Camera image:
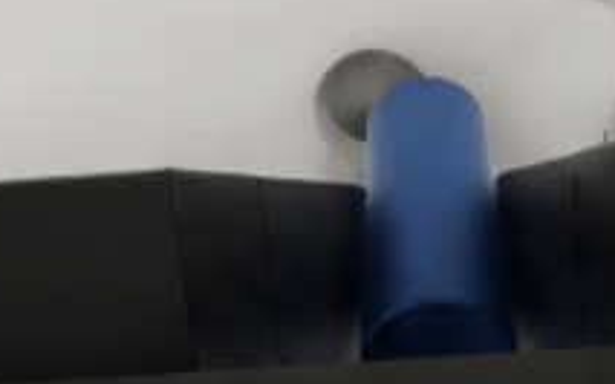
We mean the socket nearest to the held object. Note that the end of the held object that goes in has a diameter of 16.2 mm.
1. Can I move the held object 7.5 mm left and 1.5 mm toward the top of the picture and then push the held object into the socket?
No. Swing the held object's back end 15° toward the top of the picture, pivoting on its leading end. Then make that move, and push it straight in.
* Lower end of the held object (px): (426, 128)
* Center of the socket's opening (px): (373, 108)
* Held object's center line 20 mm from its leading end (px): (428, 205)
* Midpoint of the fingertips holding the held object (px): (443, 212)
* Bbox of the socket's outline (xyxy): [313, 49, 433, 167]
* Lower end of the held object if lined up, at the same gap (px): (371, 116)
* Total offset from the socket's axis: 7.6 mm
